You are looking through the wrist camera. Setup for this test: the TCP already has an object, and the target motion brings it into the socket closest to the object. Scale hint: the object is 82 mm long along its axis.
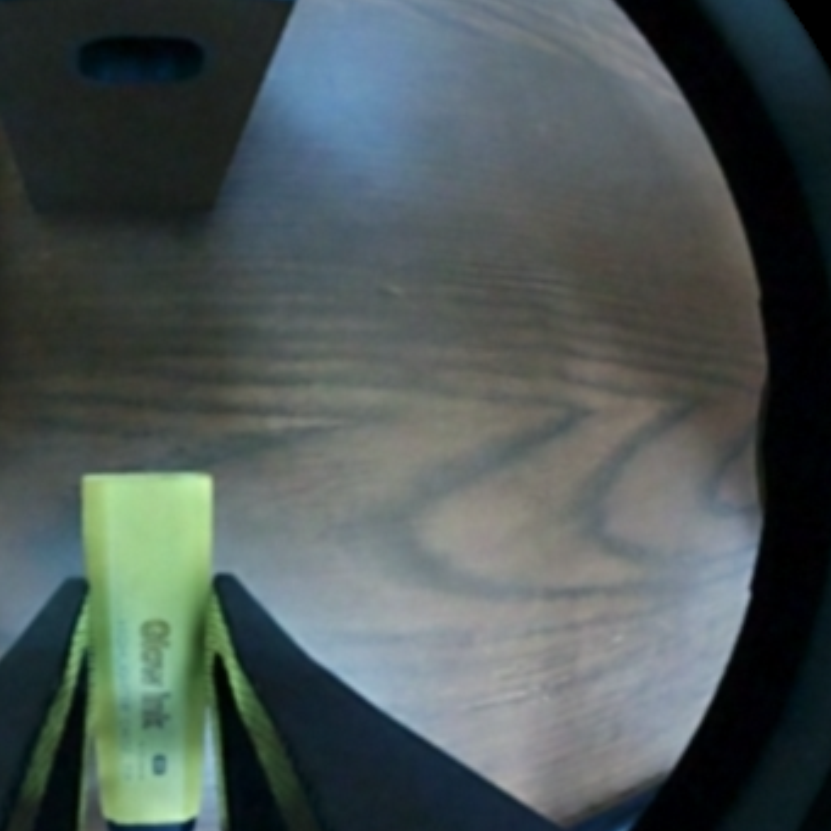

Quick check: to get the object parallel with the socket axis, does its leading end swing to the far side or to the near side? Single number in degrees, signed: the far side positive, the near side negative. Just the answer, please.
1
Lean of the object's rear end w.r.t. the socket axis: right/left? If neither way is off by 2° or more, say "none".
none
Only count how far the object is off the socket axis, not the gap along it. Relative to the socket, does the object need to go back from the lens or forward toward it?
Forward toward the lens, 8 mm.
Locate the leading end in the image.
(146, 476)
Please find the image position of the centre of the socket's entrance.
(140, 60)
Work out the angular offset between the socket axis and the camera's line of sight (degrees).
49
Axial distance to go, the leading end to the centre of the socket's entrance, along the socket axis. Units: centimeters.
8.6 cm
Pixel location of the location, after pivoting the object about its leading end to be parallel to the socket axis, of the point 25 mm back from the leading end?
(148, 605)
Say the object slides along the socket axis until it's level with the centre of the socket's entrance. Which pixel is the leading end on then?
(140, 82)
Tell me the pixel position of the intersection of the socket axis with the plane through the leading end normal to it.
(148, 479)
